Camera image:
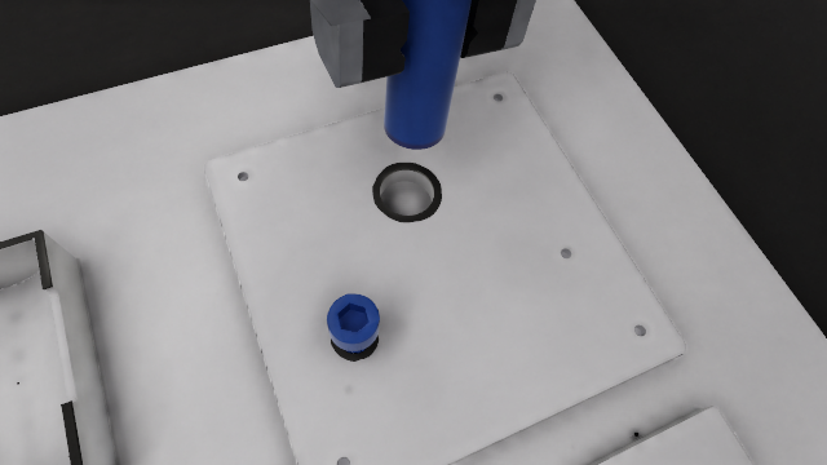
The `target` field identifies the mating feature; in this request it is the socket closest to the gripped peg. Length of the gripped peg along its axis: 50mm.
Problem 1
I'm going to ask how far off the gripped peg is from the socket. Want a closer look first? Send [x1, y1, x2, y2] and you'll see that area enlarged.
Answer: [250, 0, 580, 330]
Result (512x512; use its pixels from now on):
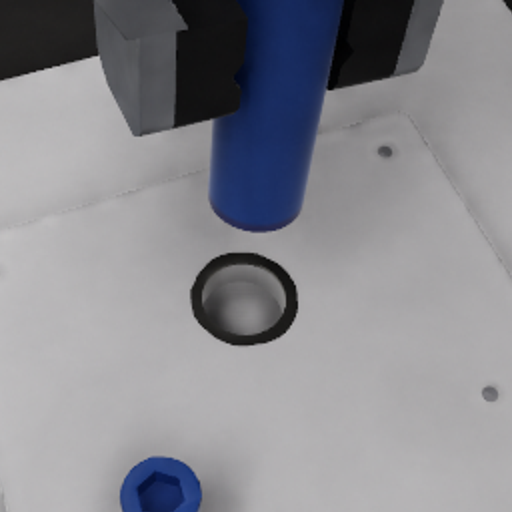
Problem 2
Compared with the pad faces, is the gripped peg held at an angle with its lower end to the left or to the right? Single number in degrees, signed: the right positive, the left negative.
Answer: -0.1
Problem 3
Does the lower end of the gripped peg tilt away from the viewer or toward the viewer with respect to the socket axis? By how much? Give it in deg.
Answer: toward, 6.4 deg
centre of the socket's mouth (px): (244, 297)
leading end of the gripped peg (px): (255, 197)
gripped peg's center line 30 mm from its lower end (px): (275, 47)
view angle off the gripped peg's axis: 43.3 deg
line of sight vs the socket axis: 30.3 deg
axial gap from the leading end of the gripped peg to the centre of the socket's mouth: 33.1 mm
